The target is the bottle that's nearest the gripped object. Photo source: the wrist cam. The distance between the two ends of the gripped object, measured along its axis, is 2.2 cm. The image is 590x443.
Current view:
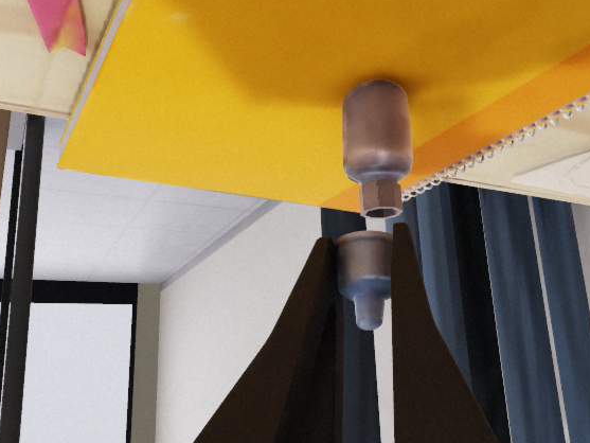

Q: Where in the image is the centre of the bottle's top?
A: [381, 213]
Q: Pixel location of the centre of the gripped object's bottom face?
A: [367, 244]
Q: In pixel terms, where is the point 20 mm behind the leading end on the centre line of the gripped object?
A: [369, 319]
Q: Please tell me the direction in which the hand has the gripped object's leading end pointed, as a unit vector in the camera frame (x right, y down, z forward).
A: [-0.04, -0.87, 0.49]
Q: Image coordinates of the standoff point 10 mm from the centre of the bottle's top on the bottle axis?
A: [384, 245]
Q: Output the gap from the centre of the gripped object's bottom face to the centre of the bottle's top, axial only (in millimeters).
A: 15.0 mm
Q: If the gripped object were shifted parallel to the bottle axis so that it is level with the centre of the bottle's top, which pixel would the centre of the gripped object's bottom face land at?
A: [363, 189]
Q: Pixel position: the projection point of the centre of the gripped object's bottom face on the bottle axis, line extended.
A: [385, 262]
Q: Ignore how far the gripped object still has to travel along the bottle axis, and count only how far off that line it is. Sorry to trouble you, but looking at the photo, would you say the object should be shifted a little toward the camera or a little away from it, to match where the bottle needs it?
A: away
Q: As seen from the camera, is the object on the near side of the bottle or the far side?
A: near
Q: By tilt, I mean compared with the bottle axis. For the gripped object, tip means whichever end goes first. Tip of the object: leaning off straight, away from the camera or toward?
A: Away
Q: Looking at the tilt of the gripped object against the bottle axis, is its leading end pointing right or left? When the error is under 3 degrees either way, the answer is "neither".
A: neither
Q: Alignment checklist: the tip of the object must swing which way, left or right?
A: left
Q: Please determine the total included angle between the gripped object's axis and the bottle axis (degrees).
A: 12.2 degrees
